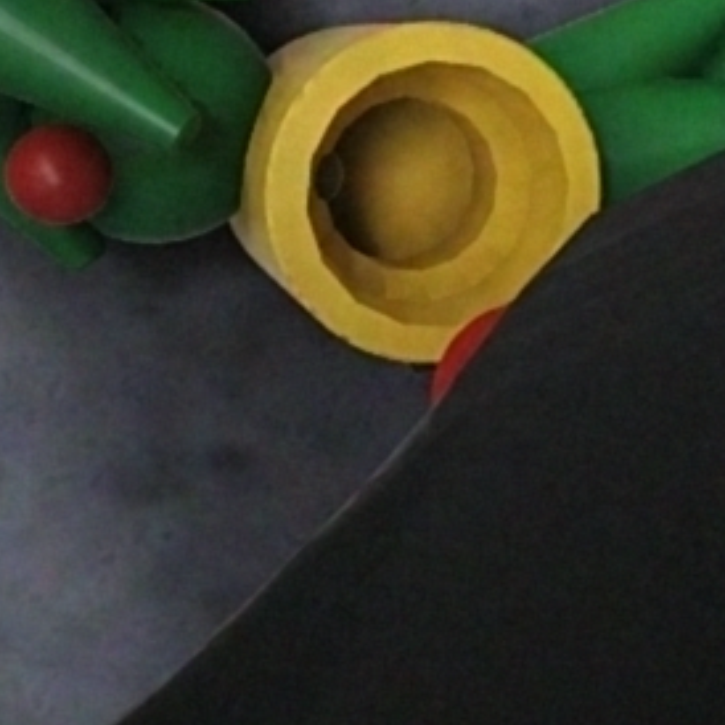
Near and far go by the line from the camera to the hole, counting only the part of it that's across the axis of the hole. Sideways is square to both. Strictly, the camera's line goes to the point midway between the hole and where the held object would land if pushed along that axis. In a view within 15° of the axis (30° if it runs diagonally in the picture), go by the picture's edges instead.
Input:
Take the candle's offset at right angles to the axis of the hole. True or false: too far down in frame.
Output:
True
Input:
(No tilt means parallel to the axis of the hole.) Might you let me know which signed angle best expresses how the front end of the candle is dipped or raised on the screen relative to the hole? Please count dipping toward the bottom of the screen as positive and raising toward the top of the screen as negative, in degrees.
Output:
+6°
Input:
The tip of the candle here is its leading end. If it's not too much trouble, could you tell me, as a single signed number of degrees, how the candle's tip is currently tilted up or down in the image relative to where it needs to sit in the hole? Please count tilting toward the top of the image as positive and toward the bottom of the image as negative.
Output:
-6°
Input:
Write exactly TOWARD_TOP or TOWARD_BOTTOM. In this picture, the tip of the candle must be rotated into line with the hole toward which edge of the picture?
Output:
TOWARD_TOP
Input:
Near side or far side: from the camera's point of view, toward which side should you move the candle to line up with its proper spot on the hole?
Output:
Near side
